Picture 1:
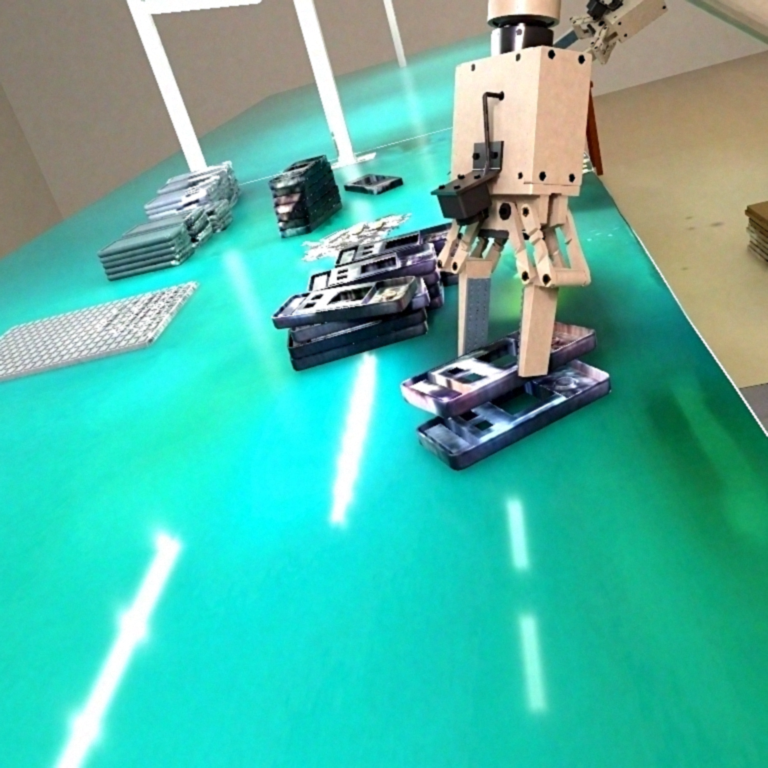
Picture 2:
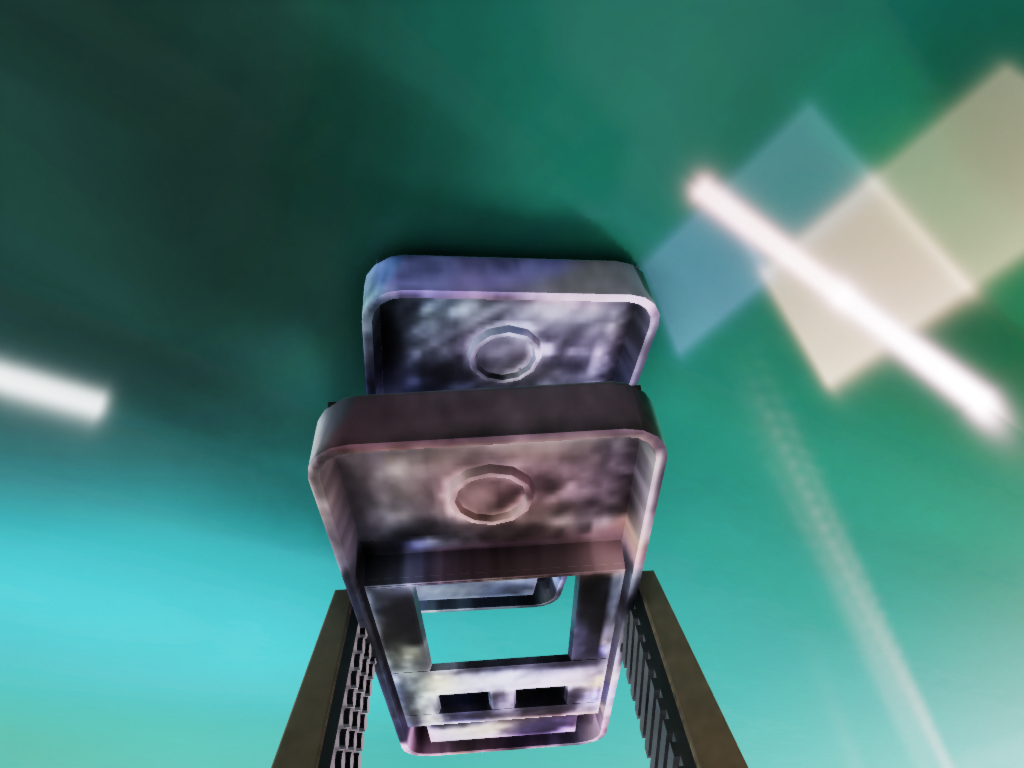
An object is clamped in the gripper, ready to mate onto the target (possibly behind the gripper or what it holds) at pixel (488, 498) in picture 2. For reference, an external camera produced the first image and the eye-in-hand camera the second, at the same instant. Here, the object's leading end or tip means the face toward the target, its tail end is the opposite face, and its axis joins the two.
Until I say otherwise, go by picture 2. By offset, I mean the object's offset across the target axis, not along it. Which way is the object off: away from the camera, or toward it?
away
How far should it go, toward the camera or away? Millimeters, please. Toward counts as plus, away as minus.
+2.7 mm
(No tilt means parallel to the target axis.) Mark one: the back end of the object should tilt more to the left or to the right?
right
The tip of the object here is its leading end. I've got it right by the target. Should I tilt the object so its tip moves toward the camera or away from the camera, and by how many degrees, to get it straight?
Tip toward the camera, 4°
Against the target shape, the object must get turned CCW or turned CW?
CW
